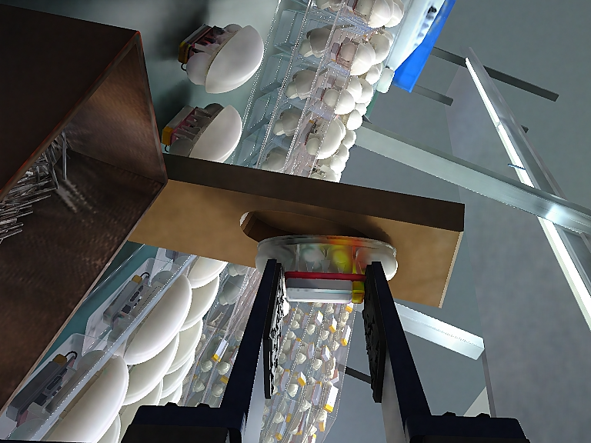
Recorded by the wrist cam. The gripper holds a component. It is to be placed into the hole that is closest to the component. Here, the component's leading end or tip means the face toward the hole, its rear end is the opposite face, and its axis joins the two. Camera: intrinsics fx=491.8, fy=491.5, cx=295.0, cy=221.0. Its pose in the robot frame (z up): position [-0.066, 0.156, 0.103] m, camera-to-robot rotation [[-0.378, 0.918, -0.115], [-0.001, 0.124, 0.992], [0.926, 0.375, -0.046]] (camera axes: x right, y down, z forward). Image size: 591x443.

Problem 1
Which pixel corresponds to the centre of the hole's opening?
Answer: [304, 236]
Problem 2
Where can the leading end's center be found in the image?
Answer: [326, 250]
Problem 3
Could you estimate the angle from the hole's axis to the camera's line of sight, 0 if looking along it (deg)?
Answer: 43
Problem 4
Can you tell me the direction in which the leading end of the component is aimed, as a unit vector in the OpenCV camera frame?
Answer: [0.07, -0.78, 0.62]
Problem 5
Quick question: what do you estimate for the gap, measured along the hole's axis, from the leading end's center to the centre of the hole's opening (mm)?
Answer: 9
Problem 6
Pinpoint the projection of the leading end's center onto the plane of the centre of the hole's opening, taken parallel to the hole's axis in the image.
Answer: [330, 237]
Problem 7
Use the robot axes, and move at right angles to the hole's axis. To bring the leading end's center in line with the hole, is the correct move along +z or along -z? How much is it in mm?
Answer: 11 mm -z
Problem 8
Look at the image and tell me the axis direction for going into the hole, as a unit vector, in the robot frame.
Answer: [-0.74, 0.67, 0.00]
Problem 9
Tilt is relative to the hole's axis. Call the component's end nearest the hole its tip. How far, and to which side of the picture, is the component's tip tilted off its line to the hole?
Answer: 15° to the left
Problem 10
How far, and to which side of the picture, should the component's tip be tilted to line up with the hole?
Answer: 15° to the right
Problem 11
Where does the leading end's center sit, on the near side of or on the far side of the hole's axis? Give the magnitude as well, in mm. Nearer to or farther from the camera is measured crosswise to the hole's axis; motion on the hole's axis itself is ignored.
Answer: 5 mm to the near side
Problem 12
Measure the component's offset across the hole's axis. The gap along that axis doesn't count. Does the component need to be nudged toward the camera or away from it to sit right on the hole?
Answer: Away from it
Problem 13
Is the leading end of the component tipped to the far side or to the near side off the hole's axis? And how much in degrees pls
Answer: 10° to the near side
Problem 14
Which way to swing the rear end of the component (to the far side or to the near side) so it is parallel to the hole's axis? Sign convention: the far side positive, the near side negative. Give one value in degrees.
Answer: -10
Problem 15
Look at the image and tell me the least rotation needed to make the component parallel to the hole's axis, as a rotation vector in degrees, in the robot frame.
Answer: [10, 11, -10]
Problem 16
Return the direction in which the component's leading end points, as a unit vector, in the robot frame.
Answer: [-0.82, 0.51, -0.26]
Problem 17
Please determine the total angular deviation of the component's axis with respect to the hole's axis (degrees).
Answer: 18
